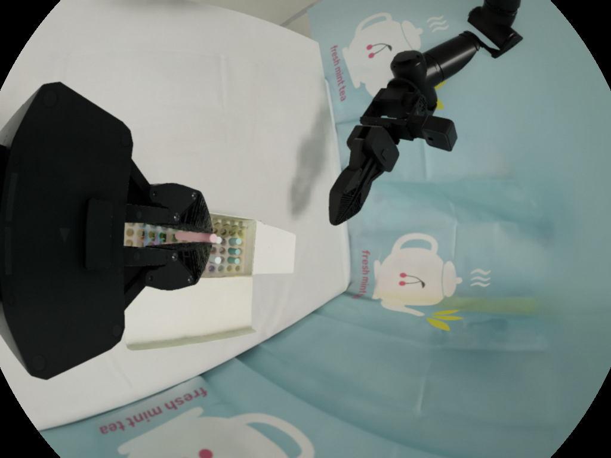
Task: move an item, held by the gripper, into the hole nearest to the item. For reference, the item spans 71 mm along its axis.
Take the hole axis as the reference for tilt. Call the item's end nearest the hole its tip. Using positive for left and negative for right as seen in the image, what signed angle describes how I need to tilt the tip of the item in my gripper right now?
-9°
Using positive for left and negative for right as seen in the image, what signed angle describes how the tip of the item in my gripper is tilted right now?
9°
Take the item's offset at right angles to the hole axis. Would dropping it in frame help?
Yes
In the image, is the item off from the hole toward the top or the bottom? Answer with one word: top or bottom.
top
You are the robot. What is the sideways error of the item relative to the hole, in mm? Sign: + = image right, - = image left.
-2.3 mm
